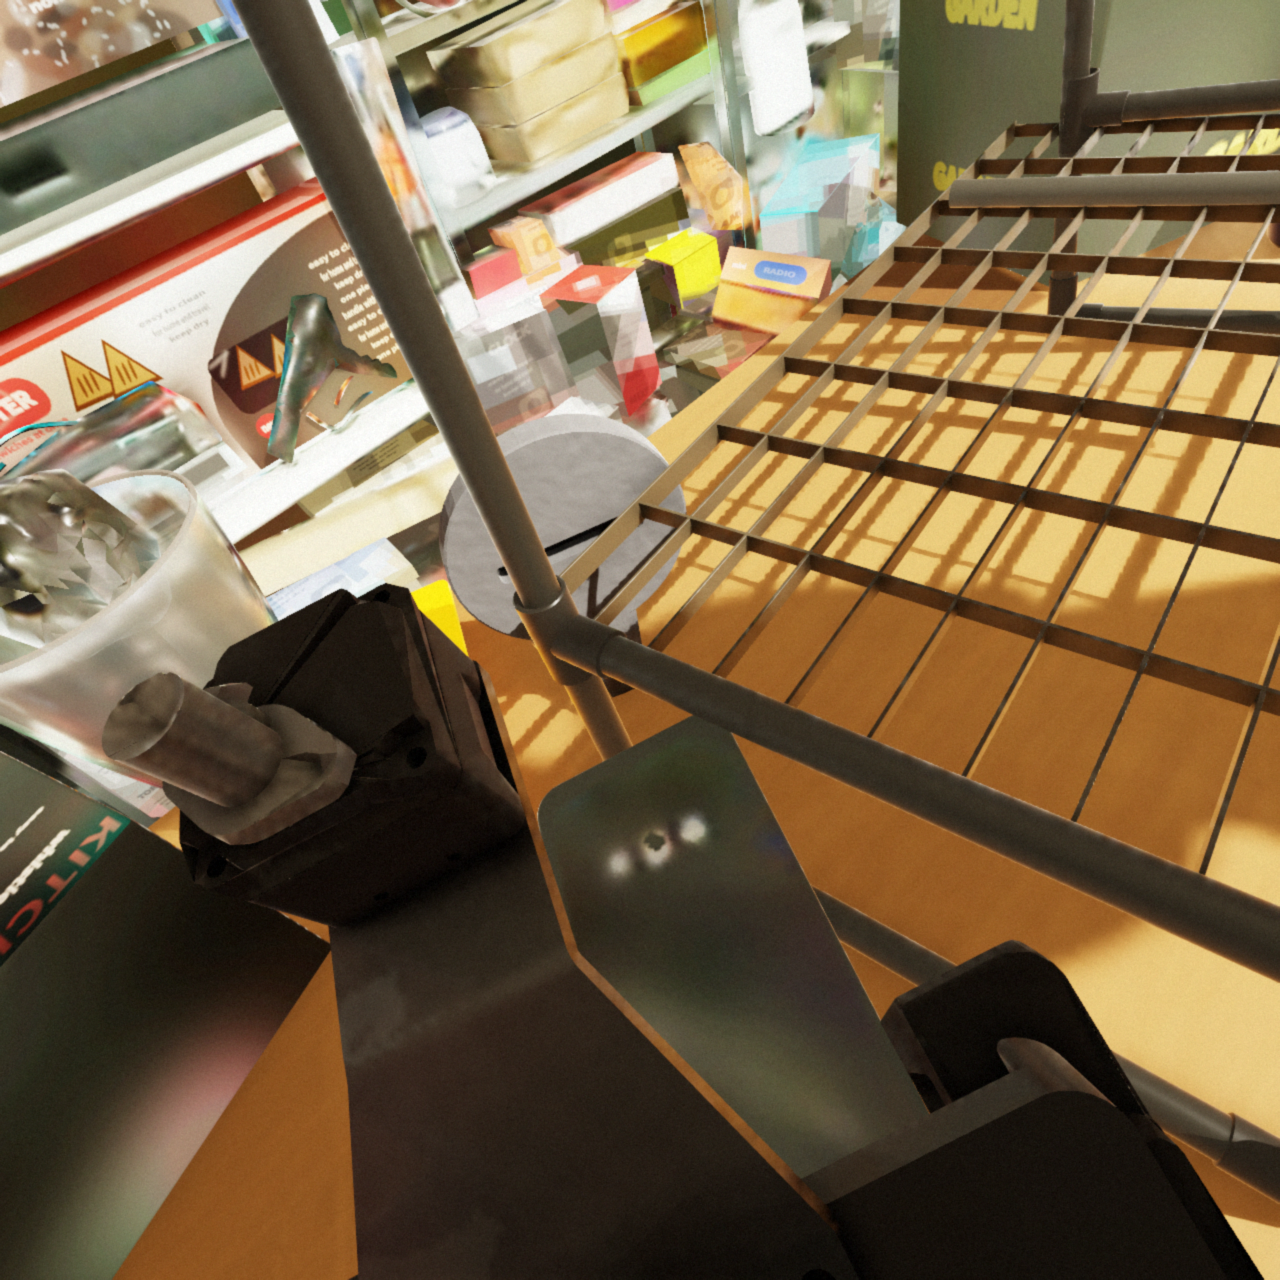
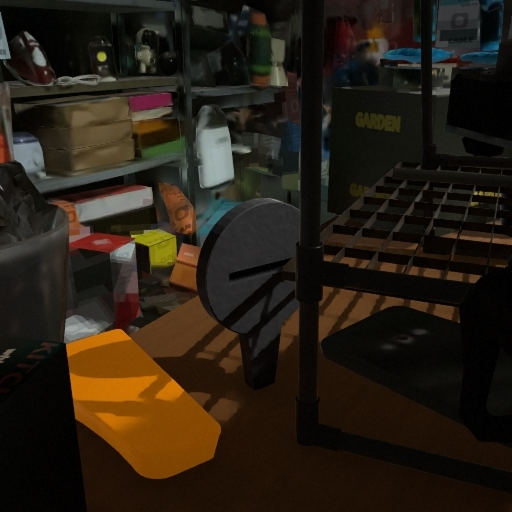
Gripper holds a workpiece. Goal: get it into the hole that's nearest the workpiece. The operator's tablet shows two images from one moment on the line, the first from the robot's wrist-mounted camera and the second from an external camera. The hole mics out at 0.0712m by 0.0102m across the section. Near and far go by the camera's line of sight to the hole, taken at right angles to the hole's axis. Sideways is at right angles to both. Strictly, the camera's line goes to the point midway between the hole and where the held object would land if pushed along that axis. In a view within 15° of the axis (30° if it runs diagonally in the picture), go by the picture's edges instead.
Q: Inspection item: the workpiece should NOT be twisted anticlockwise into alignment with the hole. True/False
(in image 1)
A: True

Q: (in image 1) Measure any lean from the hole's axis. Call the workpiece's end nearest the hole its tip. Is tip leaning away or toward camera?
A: away

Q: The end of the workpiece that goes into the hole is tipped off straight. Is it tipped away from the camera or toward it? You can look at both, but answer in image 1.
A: away

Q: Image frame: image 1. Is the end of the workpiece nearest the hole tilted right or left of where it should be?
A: right

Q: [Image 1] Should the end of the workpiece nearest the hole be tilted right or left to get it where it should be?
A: left

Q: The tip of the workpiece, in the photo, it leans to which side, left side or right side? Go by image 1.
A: right

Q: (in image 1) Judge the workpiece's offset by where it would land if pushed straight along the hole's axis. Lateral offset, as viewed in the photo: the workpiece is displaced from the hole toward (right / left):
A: Left

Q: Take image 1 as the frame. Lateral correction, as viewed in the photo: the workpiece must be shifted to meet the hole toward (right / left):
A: Right
